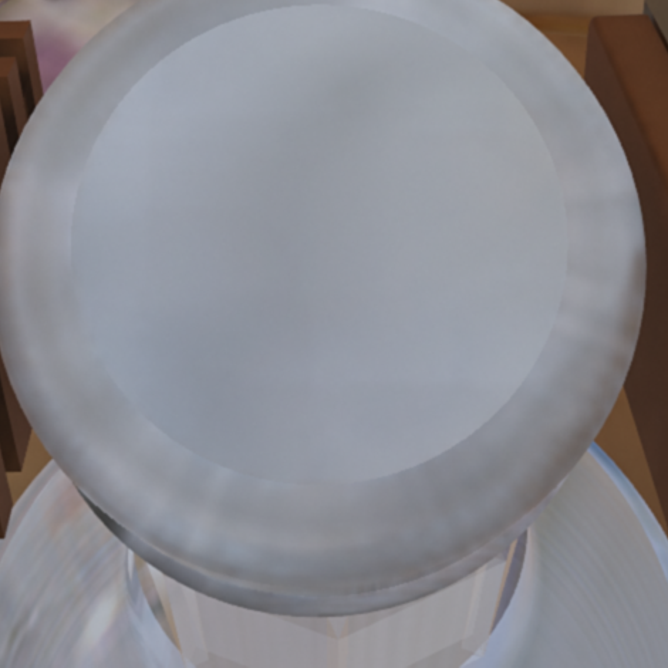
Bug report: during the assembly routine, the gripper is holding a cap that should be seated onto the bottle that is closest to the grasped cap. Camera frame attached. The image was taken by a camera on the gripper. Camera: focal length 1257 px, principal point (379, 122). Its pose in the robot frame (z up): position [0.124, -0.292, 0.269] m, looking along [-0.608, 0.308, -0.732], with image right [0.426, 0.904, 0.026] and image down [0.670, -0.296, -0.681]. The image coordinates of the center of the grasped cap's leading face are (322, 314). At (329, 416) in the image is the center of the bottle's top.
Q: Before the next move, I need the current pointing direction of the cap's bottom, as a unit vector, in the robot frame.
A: [-0.35, 0.15, -0.93]

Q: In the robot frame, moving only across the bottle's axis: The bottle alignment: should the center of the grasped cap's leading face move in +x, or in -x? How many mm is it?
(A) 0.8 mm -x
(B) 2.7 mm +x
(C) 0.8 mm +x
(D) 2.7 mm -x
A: B

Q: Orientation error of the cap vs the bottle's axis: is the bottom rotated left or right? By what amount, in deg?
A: 0°

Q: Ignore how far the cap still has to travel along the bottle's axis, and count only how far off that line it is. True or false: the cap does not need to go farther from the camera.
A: True

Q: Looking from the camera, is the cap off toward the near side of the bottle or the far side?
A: Far side

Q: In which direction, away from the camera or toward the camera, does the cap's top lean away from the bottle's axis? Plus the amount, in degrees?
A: 22° toward

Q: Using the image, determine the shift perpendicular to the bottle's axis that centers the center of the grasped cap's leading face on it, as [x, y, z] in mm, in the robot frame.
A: [2.7, -0.7, 0.0]
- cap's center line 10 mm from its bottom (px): (321, 269)
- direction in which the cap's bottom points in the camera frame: [-0.04, 0.35, 0.93]
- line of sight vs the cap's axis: 12°
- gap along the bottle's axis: 5.9 mm
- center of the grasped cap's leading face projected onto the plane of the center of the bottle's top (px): (322, 373)
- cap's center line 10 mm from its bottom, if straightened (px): (320, 196)
